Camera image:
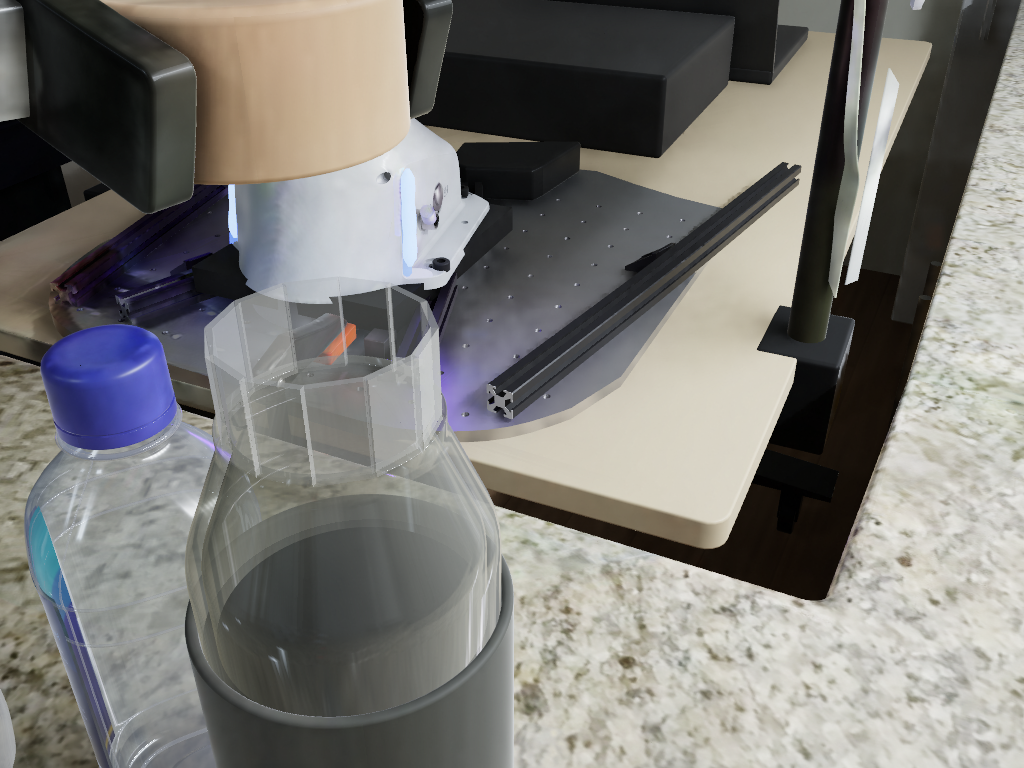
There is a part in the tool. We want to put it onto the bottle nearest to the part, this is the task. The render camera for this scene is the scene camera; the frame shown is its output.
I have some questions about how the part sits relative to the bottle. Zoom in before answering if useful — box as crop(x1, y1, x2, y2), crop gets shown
crop(30, 0, 580, 550)
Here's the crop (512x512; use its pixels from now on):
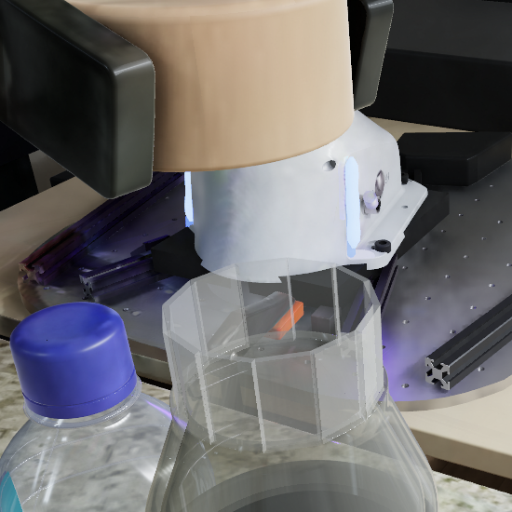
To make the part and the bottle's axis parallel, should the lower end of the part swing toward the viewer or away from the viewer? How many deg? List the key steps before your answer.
Lower end at (216, 125)
10 mm back along its center line: (207, 65)
If it were straight, that would be at (207, 65)
The difference has a component of 0.2 px away from the viewer
At about 1.57 px/mm, that's 0.2 / 1.57 = 0.1 mm
Its rear end leans asin(0.1 / 10) = 1° that way, so its lower end points toward the viewer
Answer: away, 1°
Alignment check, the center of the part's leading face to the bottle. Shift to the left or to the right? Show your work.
Lower end at (216, 125), bottle at (271, 304)
Gap along the axis ≈ 33.9 mm
Pushed straight on, it lands at (240, 301)
Its miss has a component of 30.2 px to the left
Scale that way ≈ 5.42 px/mm
Offset = 30.2 / 5.42 = 5.6 mm
Answer: right
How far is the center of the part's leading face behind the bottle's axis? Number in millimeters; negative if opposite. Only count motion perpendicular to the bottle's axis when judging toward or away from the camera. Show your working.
Lower end at (216, 125), bottle at (271, 304)
Gap along the axis ≈ 33.9 mm
Pushed straight on, it lands at (240, 301)
Its miss has a component of 6.0 px away from the viewer
Scale that way ≈ 2.51 px/mm
Offset = 6.0 / 2.51 = 2.4 mm
Answer: 2.4
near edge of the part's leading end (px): (219, 172)
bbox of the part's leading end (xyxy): [70, 87, 354, 174]
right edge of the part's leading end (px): (353, 114)
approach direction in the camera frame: [0.00, 0.85, 0.53]
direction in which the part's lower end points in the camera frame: [0.01, 0.85, 0.52]
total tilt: 1°
